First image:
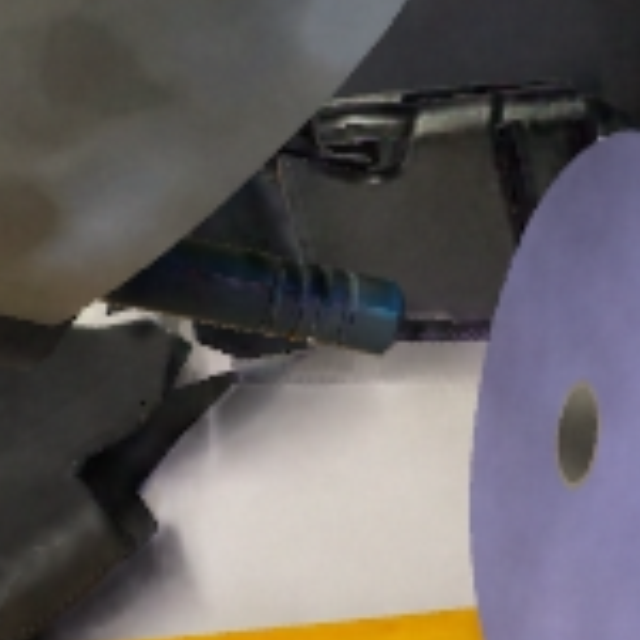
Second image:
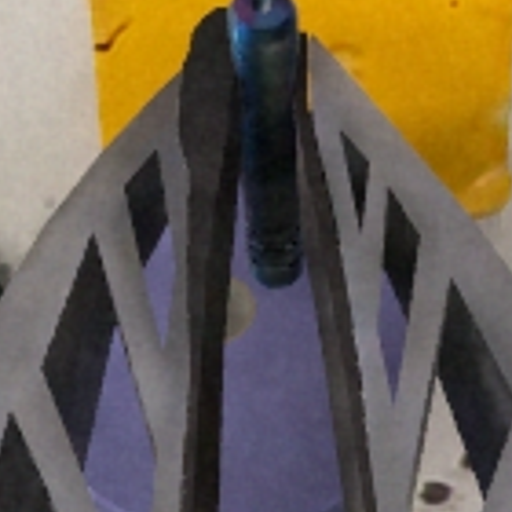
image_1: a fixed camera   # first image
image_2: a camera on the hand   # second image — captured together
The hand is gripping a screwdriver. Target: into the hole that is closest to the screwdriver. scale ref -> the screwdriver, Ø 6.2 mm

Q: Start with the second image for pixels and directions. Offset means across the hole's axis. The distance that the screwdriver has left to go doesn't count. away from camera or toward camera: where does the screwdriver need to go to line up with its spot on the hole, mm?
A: away from camera, 4 mm
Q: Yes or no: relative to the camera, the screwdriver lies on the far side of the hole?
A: No
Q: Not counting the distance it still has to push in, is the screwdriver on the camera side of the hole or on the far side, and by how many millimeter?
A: On the camera side, 4 mm.
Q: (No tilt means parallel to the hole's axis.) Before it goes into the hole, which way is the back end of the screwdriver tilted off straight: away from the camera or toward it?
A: The back end is tilted 4° toward the camera.
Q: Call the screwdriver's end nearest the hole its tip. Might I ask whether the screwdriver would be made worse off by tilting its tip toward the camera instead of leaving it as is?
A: No
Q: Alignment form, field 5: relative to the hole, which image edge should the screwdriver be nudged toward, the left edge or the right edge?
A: Left edge
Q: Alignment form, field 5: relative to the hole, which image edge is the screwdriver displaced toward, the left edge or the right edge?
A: Right edge
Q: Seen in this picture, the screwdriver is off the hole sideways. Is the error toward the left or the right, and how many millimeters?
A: Toward the right, 7 mm
